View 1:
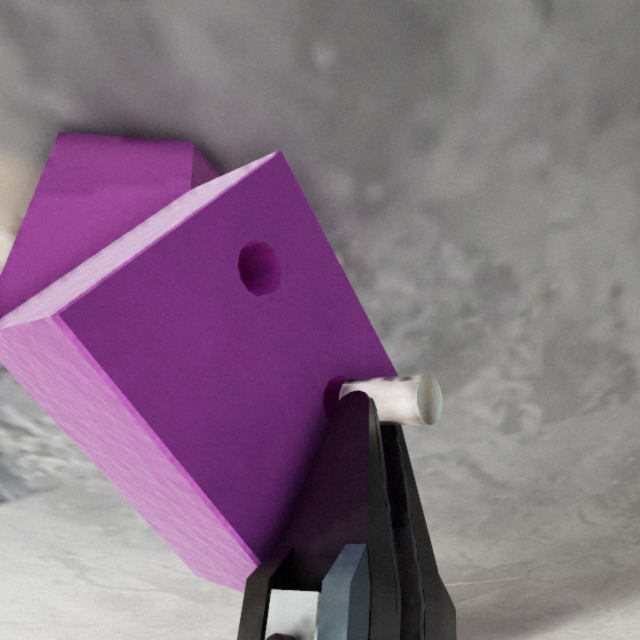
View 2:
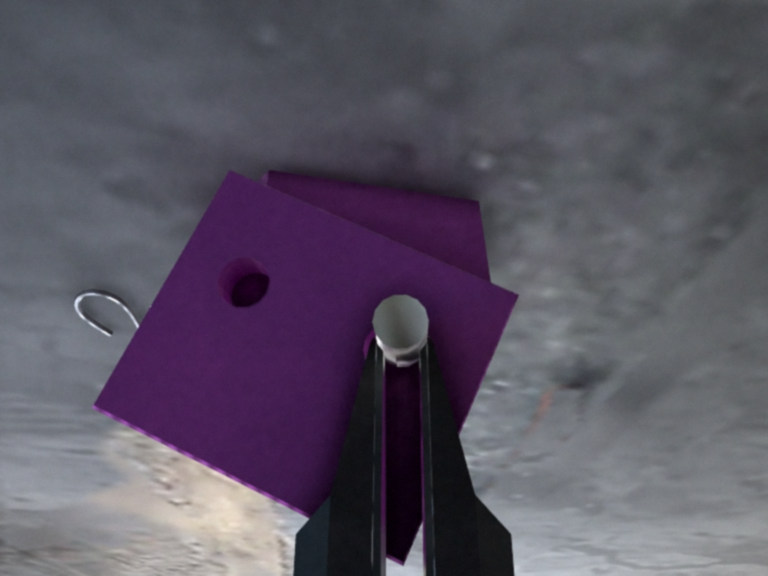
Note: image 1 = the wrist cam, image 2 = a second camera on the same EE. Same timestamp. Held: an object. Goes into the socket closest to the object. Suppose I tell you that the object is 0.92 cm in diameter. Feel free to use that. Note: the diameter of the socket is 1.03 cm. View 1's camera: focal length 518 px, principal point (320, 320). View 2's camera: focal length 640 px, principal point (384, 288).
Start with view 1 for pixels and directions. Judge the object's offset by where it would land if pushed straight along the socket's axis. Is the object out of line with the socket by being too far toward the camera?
No
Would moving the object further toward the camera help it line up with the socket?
Yes
